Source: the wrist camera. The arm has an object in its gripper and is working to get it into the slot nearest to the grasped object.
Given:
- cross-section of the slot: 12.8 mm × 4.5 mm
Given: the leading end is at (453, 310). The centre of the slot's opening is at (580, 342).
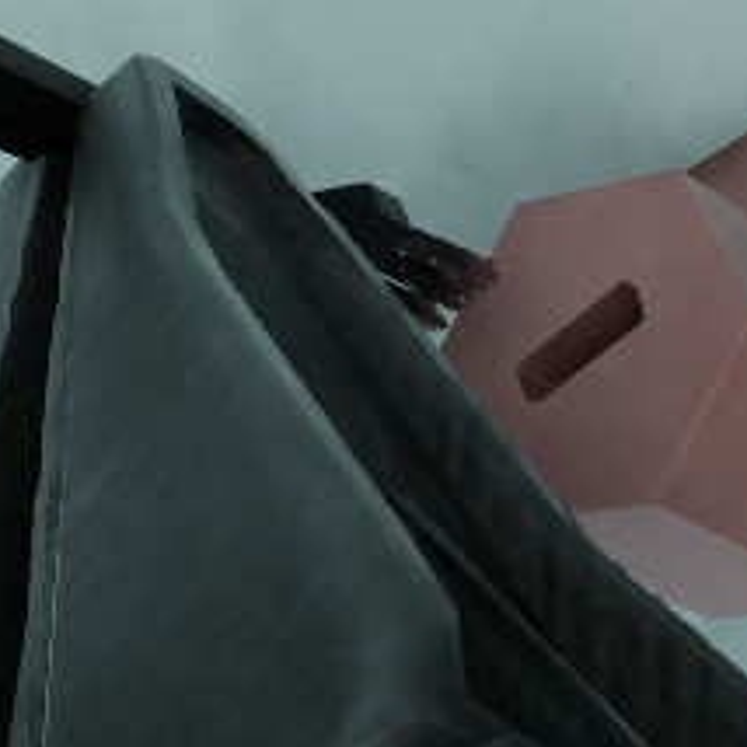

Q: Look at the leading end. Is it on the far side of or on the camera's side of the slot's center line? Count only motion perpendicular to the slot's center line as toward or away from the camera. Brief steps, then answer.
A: Leading end at (453, 310), slot at (580, 342)
Gap along the axis ≈ 5.7 mm
Pushed straight in, it lands at (496, 333)
Its miss has a component of 78.6 px away from the camera
Scale that way ≈ 9.1 px/mm
Offset = 78.6 / 9.1 = 8.6 mm
Answer: far side

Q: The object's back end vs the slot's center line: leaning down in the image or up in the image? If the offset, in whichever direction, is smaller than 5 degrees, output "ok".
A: ok

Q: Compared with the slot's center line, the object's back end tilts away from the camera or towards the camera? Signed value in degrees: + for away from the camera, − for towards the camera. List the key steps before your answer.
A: Leading end at (453, 310)
30 mm back along its center line: (197, 187)
If it were straight, that would be at (194, 172)
The difference has a component of 8.7 px towards the camera
At about 8.46 px/mm, that's 8.7 / 8.46 = 1.0 mm
Its back end leans asin(1.0 / 30) = 2° that way, so its leading end points away from the camera
Answer: -2

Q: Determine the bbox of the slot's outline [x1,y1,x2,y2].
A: [512, 274, 649, 410]

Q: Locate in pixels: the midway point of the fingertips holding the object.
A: (221, 229)
